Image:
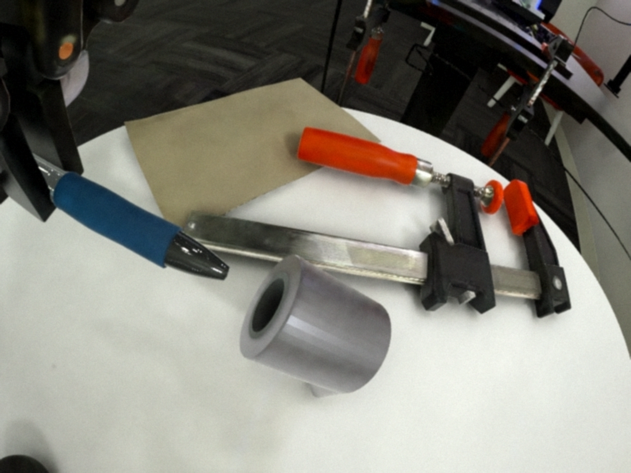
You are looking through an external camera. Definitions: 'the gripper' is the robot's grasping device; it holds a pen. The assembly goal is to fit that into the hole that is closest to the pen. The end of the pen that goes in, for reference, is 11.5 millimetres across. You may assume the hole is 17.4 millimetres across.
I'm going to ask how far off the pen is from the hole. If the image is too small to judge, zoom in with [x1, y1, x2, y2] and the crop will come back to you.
[60, 80, 400, 420]
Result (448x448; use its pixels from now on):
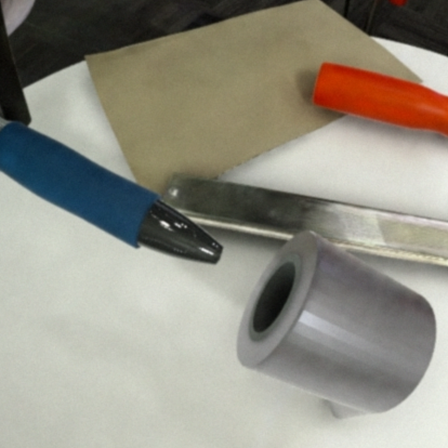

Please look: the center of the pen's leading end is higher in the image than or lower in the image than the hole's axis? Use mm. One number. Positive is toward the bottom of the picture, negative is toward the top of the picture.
-2.2

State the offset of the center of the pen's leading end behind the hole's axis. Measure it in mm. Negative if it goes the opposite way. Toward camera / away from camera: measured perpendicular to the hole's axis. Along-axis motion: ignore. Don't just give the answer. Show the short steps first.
Leading end at (220, 256), hole at (273, 296)
Gap along the axis ≈ 15.6 mm
Pushed straight in, it lands at (288, 293)
Its miss has a component of 12.1 px toward the viewer
Scale that way ≈ 1.61 px/mm
Offset = 12.1 / 1.61 = 7.5 mm
Answer: -7.5

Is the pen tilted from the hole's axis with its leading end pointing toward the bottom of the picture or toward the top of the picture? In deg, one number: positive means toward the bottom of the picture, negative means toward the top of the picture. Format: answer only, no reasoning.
-4

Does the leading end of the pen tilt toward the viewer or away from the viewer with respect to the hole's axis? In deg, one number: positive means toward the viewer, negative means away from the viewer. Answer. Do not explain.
13

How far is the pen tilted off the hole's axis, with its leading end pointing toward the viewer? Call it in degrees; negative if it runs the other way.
13
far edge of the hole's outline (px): (262, 290)
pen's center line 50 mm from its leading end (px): (21, 152)
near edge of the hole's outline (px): (285, 303)
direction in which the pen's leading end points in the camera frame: [0.89, 0.42, 0.15]
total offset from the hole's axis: 7.8 mm
